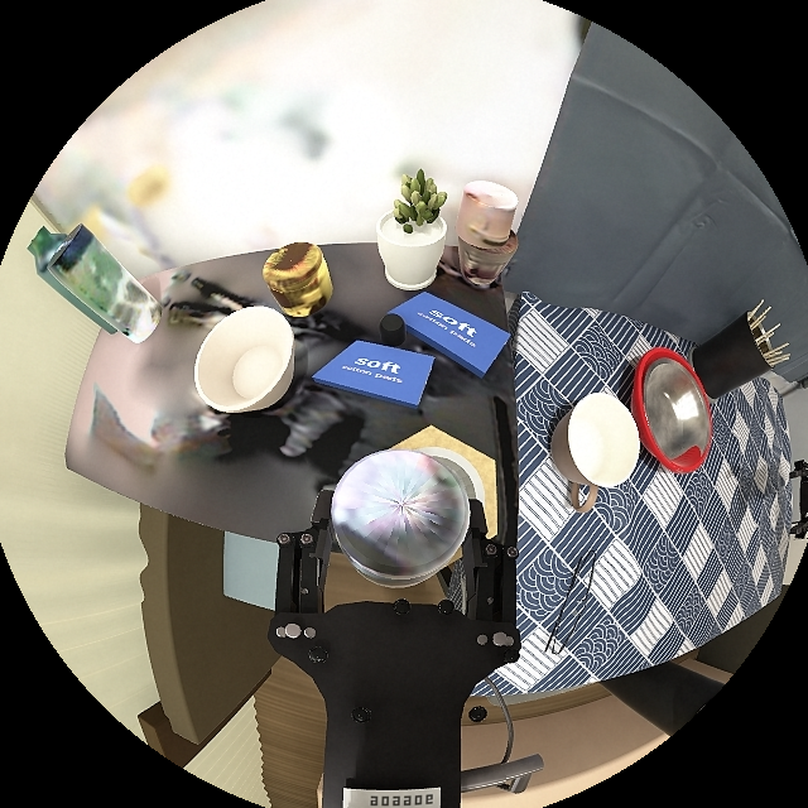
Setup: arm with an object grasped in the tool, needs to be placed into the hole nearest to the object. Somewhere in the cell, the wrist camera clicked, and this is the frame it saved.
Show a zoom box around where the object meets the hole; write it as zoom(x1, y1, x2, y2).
zoom(260, 400, 510, 650)
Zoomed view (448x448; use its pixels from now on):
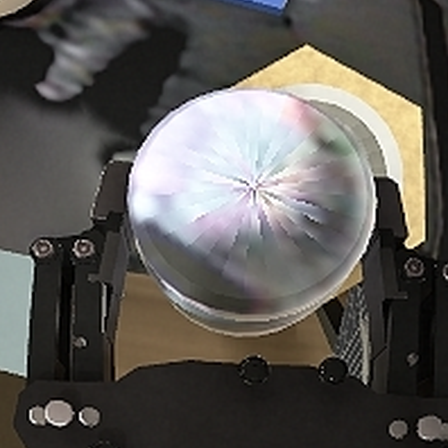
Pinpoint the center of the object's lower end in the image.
(244, 244)
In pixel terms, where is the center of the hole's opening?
(308, 178)
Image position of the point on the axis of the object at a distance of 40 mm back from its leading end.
(251, 201)
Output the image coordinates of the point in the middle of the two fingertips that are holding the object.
(250, 189)
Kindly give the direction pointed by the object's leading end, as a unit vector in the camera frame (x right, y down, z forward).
[-0.07, 0.67, 0.74]
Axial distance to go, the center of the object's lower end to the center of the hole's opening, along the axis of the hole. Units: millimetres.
Hard to tell from nearly end-on: probably 30 to 52 mm. A look from the side would help.
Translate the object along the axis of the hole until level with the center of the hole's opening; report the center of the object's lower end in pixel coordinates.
(247, 231)
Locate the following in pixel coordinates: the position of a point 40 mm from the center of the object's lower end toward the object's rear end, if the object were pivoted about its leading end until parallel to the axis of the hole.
(239, 265)
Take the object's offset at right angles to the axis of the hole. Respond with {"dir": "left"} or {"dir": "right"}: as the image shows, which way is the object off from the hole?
{"dir": "left"}
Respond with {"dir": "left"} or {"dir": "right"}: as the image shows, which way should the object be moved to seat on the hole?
{"dir": "right"}
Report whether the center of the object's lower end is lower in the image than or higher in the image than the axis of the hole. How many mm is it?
Lower, 20.9 mm
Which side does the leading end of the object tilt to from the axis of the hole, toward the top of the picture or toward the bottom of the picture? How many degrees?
Down, 23.6°
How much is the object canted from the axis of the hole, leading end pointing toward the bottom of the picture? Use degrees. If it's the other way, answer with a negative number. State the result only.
23.6
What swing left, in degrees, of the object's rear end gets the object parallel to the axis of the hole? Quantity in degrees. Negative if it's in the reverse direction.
4.1
